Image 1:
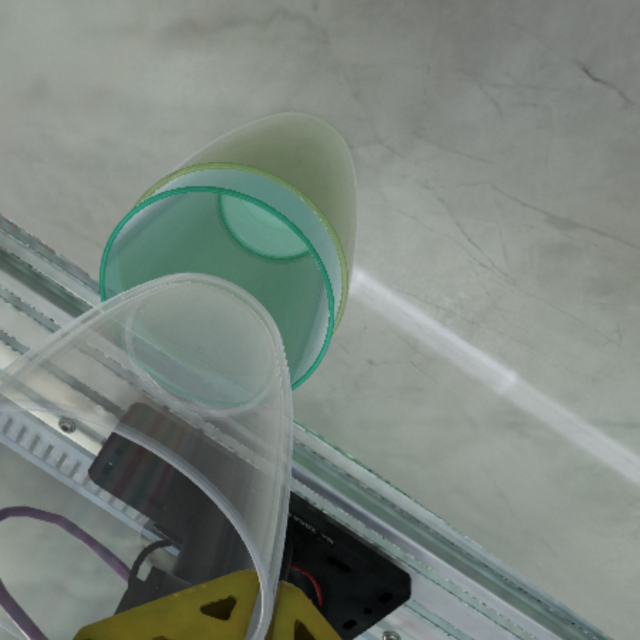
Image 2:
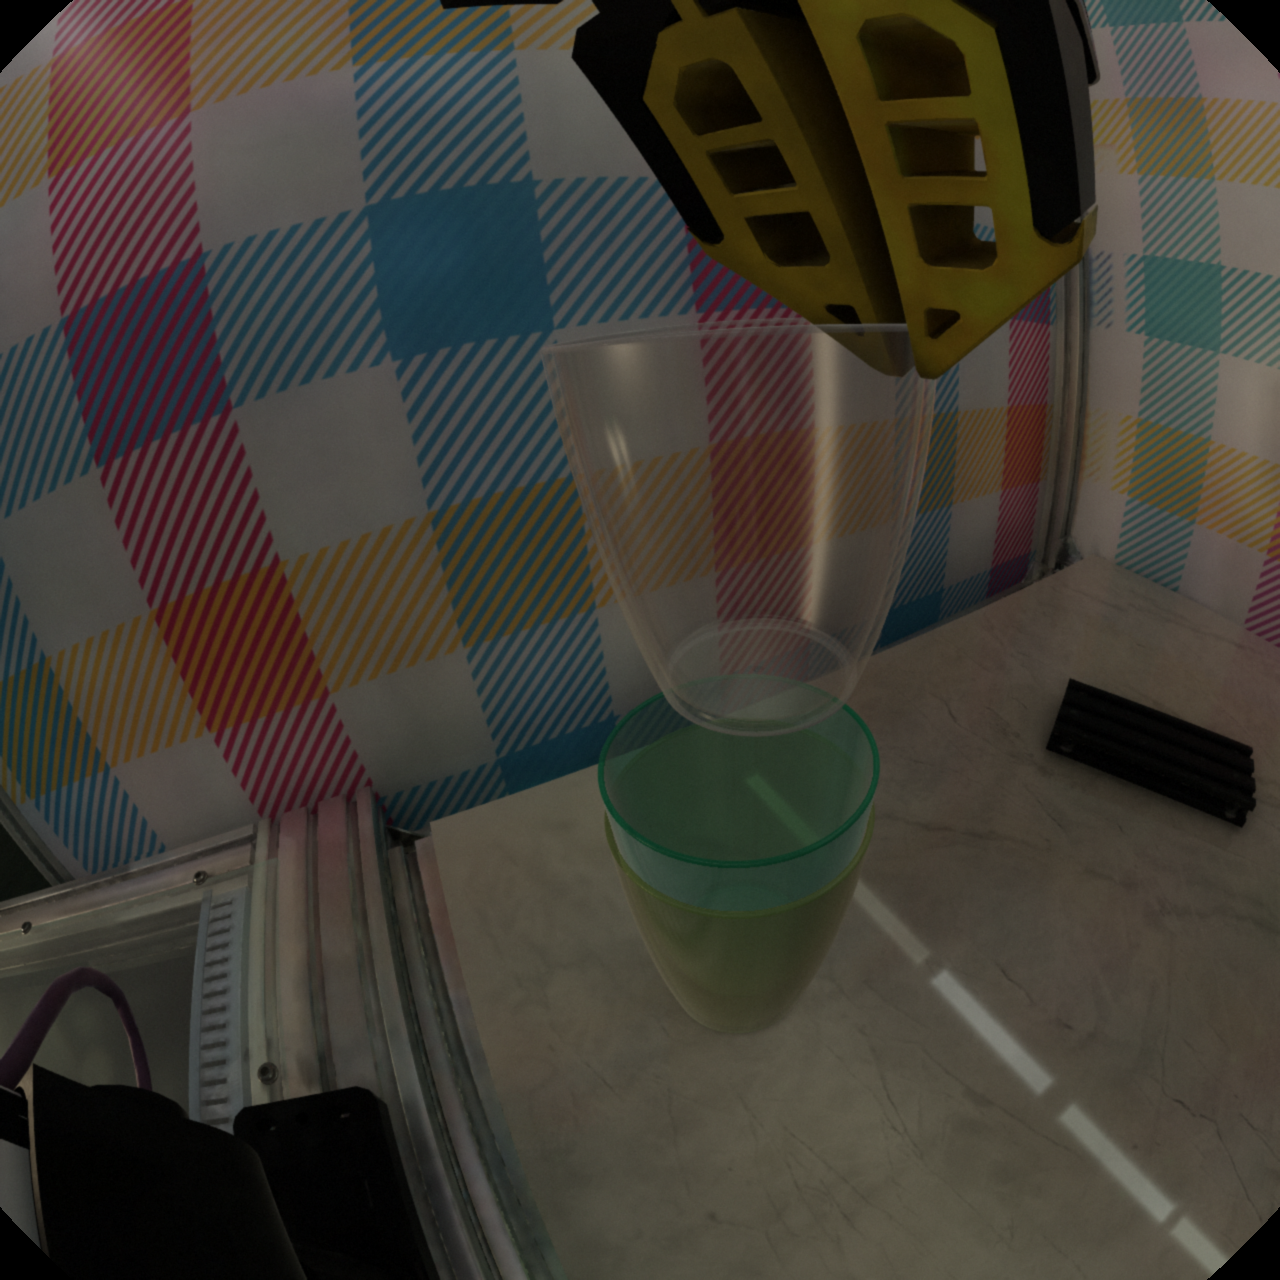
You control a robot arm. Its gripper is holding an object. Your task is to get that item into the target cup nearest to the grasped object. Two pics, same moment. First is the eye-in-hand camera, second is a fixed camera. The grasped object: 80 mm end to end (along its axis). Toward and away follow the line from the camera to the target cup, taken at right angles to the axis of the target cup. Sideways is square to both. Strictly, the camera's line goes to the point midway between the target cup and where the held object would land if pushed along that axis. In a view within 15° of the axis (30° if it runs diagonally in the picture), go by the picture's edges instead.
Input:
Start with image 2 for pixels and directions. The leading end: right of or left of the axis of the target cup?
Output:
Right
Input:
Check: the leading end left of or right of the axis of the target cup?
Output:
Right
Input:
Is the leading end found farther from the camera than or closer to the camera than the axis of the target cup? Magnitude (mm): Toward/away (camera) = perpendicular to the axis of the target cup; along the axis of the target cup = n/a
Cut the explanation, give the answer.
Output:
Closer, 1.1 mm
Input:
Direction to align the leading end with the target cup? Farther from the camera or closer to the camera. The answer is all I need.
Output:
Farther
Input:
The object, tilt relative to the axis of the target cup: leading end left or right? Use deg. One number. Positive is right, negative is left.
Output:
0
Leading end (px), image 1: x=202, y=347
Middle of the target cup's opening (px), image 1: x=210, y=306
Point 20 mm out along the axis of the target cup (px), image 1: x=191, y=337
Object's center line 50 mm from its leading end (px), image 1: x=137, y=461
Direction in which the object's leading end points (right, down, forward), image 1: [0.32, -0.53, 0.78]
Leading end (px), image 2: x=758, y=673
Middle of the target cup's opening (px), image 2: x=738, y=753
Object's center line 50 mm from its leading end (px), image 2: x=750, y=471
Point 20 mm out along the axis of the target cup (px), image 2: x=736, y=694
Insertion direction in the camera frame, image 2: [0.12, 0.85, 0.51]
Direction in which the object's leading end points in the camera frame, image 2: [0.13, 0.85, 0.51]
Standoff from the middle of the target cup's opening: 27.0 mm
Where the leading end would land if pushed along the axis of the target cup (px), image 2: x=758, y=756
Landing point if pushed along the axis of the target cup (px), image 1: x=227, y=304
